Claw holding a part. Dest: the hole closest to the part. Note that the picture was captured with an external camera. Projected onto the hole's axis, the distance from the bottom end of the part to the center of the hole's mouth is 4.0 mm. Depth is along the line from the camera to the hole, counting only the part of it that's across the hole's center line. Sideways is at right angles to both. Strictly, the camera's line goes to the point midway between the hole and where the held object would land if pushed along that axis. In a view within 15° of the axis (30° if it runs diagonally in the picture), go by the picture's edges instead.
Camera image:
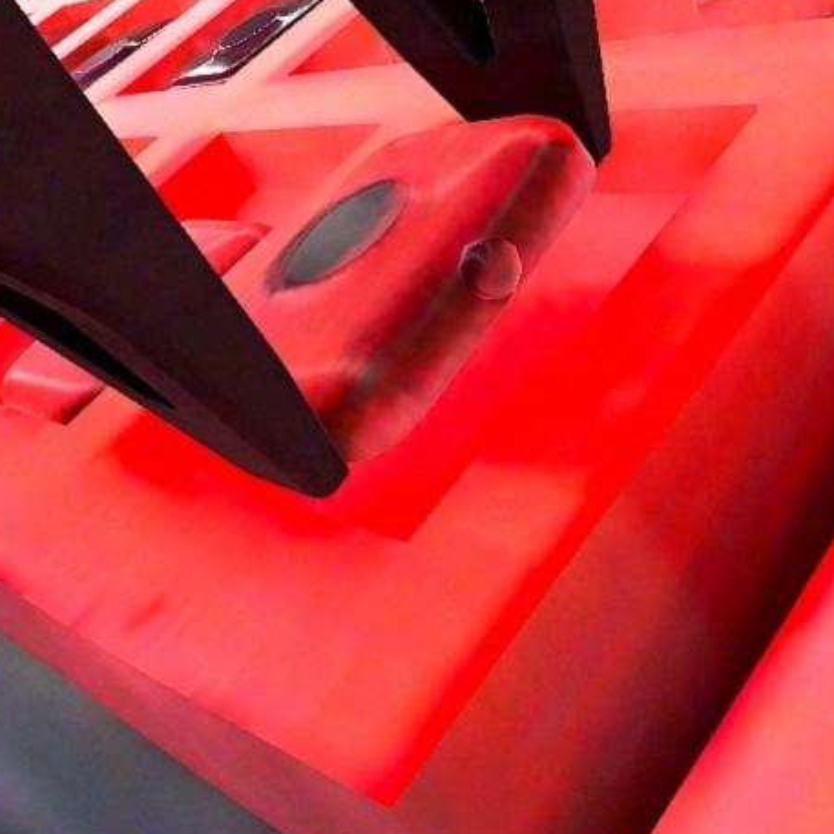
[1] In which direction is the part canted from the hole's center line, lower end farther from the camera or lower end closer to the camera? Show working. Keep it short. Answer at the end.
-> If it were straight, the part would be seen about 63° from end-on
It's seen about 65° from end-on
Its top leans 65 - 63 = 2° farther from the camera, so its lower end points closer to the camera
Answer: closer

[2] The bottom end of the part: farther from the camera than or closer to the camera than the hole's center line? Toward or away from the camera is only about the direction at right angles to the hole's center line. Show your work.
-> Lower end at (408, 304), hole at (452, 280)
Gap along the axis ≈ 4.0 mm
Pushed straight in, it lands at (427, 332)
Its miss has a component of 29.1 px closer to the camera
Scale that way ≈ 4.38 px/mm
Offset = 29.1 / 4.38 = 6.6 mm
Answer: closer

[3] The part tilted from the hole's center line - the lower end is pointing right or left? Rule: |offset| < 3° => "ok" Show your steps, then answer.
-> Lower end at (408, 304)
10 mm back along its center line: (350, 234)
If it were straight, that would be at (358, 230)
The difference has a component of 8.7 px left
At about 10.11 px/mm, that's 8.7 / 10.11 = 0.9 mm
Its top leans asin(0.9 / 10) = 5° that way, so its lower end points right
Answer: right

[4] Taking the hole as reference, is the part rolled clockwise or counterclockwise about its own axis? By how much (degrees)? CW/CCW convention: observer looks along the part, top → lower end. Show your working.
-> Across its lower end, its midline runs from (281, 461) to (516, 170)
Matched to the hole, that would run from (279, 461) to (518, 170)
So it's rolled about 1° counterclockwise
Answer: 1° counterclockwise

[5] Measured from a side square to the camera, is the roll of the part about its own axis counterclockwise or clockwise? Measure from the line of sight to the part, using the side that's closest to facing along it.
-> counterclockwise
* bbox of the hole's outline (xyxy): [145, 103, 765, 547]
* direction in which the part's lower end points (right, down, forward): [0.54, 0.74, 0.39]
